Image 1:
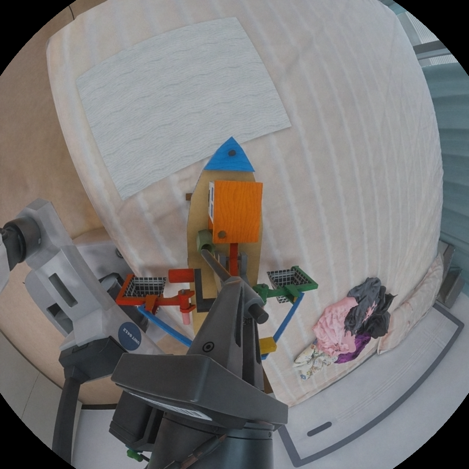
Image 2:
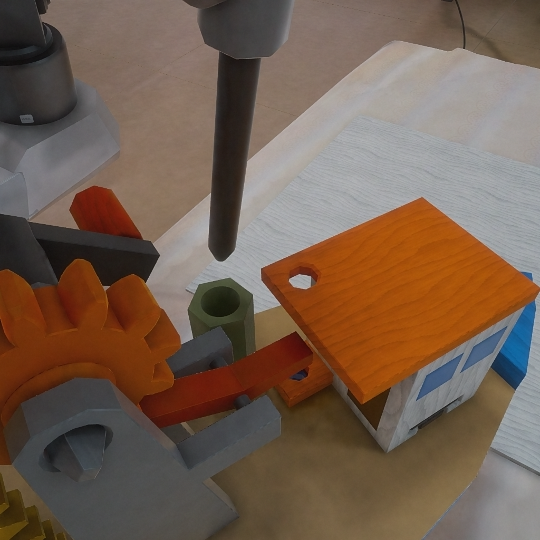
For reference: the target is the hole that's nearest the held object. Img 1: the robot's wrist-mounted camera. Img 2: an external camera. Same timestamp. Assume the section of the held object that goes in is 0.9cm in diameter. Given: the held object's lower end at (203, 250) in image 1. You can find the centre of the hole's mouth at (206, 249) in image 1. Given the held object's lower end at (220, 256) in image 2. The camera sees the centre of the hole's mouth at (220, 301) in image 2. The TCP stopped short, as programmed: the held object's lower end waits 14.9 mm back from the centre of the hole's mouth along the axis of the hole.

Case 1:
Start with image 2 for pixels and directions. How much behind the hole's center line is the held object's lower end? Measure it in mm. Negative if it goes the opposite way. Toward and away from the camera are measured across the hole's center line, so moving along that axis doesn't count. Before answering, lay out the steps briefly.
Image 2: leading end at (220, 256), hole at (220, 301)
Image 1: leading end at (203, 250), hole at (206, 249)
Let g be the gap along the axis, d the offset away from image 2's camera, and s the offset to the right in image 2
s ≈ 1.8 mm
In image 2 it looks 14.7 mm out along the axis: 0.64 g + 0.77 d - 0.01 s = 14.7
In image 1 it looks 1.0 mm out along the axis: 0.39 g - 0.52 d - 0.76 s = 1.0
Solving: g = 15.0 mm, d = 6.7 mm
Final answer: 6.7

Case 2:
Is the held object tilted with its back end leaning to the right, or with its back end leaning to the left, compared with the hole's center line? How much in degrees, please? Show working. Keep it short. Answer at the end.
Leading end at (220, 256)
50 mm back along its center line: (231, 146)
If it were straight, that would be at (205, 123)
The difference has a component of 22.2 px to the right
At about 3.88 px/mm, that's 22.2 / 3.88 = 5.7 mm
Its back end leans asin(5.7 / 50) = 7° that way, so its leading end points to the left
Final answer: 7 degrees right

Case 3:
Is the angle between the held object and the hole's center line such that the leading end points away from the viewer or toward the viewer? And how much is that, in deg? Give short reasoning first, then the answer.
Leading end at (220, 256)
50 mm back along its center line: (231, 146)
If it were straight, that would be at (205, 123)
The difference has a component of 20.5 px toward the viewer
At about 2.11 px/mm, that's 20.5 / 2.11 = 9.7 mm
Its back end leans asin(9.7 / 50) = 11° that way, so its leading end points away from the viewer
Final answer: 11 degrees away
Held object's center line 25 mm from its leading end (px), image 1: (210, 259)
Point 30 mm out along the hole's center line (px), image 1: (209, 259)
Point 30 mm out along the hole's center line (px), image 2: (212, 238)
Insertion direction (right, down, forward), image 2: [0.01, 0.68, 0.73]
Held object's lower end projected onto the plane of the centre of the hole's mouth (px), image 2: (224, 286)
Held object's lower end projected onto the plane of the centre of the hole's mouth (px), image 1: (202, 246)
